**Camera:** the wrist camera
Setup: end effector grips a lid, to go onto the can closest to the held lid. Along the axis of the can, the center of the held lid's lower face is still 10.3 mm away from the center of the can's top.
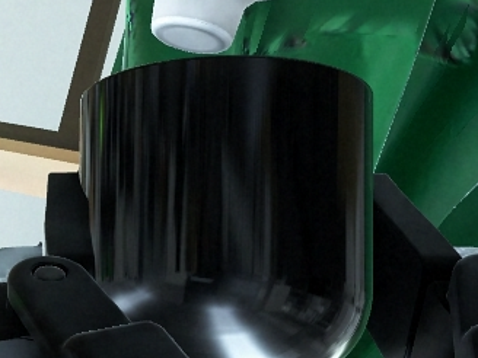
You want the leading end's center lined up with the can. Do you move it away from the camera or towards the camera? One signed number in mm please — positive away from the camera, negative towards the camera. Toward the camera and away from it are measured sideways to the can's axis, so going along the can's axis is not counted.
-2.3
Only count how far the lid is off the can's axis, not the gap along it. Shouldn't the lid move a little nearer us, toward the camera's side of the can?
Yes
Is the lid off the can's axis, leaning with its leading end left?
yes
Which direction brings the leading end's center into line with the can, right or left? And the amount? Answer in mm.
left, 8.7 mm
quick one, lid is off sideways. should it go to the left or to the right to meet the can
to the left
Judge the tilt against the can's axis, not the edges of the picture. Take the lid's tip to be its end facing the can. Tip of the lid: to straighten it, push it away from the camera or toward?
Toward
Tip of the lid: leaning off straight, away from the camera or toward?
Away
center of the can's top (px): [190, 39]
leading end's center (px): [221, 104]
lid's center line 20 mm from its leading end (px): [220, 208]
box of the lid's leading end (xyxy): [80, 54, 373, 141]
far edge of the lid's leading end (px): [210, 141]
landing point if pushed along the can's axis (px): [234, 53]
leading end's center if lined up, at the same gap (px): [177, 91]
